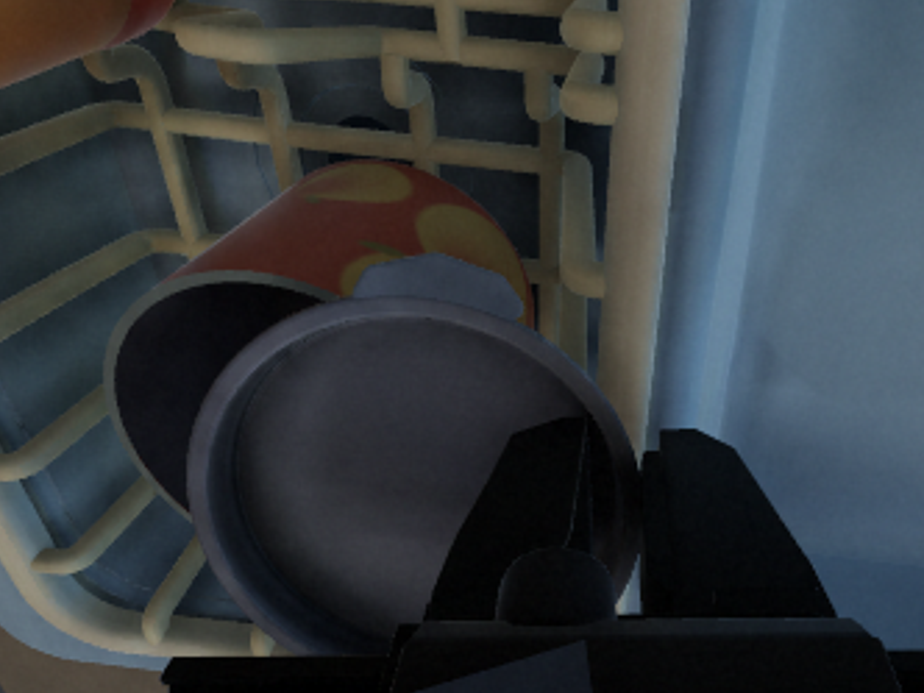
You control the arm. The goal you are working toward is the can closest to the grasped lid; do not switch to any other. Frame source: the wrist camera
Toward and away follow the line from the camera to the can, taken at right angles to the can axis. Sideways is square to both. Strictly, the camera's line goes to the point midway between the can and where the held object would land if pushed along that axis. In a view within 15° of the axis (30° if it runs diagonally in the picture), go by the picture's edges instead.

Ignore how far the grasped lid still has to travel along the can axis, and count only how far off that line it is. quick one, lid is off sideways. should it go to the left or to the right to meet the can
to the left

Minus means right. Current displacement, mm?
-21 mm

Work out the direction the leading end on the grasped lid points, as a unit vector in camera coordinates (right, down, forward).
[-0.03, -0.44, 0.90]

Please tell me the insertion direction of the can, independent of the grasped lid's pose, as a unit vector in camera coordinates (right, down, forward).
[0.11, -0.63, 0.77]

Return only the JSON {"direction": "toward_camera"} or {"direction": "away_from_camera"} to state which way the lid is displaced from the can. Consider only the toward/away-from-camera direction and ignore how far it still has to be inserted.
{"direction": "toward_camera"}

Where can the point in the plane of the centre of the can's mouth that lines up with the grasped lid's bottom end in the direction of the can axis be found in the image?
[446, 456]

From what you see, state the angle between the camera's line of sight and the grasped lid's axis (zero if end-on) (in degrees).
28

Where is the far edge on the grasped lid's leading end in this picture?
[346, 625]

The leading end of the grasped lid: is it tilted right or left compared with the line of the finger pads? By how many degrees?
2° left

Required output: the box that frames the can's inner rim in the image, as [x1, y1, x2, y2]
[116, 279, 471, 575]

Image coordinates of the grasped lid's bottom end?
[429, 493]

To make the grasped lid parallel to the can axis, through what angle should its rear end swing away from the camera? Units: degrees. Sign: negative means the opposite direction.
15

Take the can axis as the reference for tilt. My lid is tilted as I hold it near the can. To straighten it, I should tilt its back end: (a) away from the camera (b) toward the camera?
a

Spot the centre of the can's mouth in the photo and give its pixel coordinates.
[296, 449]

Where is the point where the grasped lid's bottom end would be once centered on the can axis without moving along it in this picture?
[270, 485]

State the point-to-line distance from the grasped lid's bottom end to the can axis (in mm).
26
